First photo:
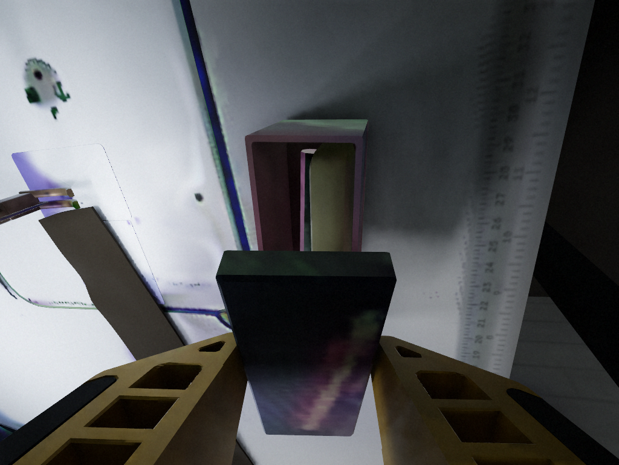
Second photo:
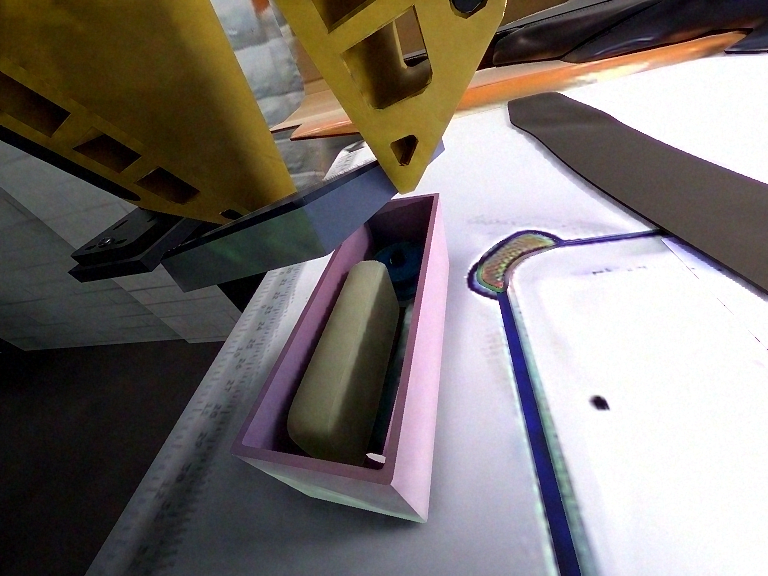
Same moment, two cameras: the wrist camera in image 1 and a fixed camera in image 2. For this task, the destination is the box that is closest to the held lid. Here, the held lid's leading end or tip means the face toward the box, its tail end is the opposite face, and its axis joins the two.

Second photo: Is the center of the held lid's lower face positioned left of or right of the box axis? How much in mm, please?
6.2 mm right
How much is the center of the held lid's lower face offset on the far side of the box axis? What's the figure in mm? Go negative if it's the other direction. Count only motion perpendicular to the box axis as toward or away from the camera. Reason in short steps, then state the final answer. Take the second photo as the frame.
The second photo: leading end at (359, 196), box at (367, 280)
The first photo: leading end at (308, 359), box at (307, 279)
Let g be the gap along the axis, d the offset away from the second photo's camera, and s the offset to the right in the second photo
s ≈ 6.2 mm
In the second photo it looks 24.0 mm out along the axis: 0.78 g + 0.62 d - 0.03 s = 24.0
In the first photo it looks 9.2 mm across the axis (right is positive): 0.71 d - 0.71 s = 9.2
Solving: g = 15.8 mm, d = 19.2 mm
Final answer: 19.2
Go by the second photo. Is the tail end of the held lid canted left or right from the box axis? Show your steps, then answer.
Leading end at (359, 196)
10 mm back along its center line: (345, 162)
If it were straight, that would be at (348, 163)
The difference has a component of 1.9 px left
At about 3.58 px/mm, that's 1.9 / 3.58 = 0.5 mm
Its tail end leans asin(0.5 / 10) = 3° that way, so its leading end points right
Final answer: Left
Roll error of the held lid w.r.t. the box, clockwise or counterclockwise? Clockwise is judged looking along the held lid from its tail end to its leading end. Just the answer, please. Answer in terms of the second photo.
Clockwise
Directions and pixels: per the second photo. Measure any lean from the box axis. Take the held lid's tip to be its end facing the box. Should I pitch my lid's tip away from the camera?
Yes.
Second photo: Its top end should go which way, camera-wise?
Toward the camera.
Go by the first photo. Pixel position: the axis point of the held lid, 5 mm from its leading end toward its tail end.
(307, 375)
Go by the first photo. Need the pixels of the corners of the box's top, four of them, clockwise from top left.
(246, 137), (363, 138), (351, 379), (273, 366)
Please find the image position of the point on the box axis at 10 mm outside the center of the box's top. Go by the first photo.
(300, 298)
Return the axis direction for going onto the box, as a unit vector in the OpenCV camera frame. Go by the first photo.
[0.21, -0.45, 0.87]
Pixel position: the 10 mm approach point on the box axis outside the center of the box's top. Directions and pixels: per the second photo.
(356, 252)
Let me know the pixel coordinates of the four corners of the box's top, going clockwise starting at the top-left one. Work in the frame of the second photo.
(358, 204), (438, 193), (389, 480), (229, 449)
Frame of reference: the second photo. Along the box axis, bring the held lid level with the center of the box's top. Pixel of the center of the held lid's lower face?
(373, 239)
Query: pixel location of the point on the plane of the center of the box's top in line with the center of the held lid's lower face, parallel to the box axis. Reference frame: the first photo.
(317, 324)
